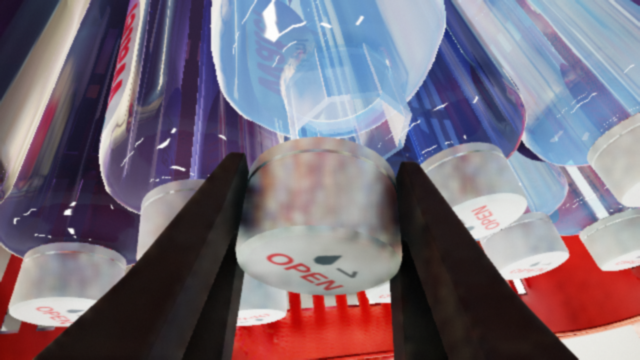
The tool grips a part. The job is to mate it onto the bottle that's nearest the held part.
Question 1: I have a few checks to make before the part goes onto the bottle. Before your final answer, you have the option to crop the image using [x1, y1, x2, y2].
[220, 40, 480, 300]
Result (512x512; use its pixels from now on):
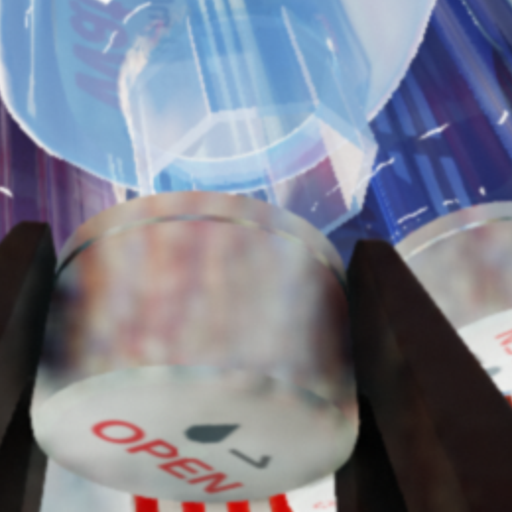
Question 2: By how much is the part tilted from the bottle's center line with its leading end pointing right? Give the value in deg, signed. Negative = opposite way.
+10
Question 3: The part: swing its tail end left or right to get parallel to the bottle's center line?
right
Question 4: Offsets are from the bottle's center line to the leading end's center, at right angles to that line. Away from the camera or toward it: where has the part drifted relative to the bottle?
Away from it
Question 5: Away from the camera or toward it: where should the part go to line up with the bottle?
Toward it
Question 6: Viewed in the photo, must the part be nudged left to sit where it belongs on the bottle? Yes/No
No
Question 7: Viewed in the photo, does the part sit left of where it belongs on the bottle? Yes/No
Yes
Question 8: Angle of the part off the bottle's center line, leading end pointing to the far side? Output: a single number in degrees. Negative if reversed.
+4
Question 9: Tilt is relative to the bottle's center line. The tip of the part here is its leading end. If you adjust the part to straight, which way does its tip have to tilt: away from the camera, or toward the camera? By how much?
Toward the camera, 4 degrees
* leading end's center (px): (200, 287)
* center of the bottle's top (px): (257, 195)
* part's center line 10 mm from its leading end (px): (197, 365)
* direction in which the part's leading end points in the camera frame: [0.04, -0.80, 0.60]
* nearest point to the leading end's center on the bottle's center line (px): (267, 234)
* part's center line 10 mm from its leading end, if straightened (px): (215, 365)
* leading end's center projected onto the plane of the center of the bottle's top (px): (193, 248)
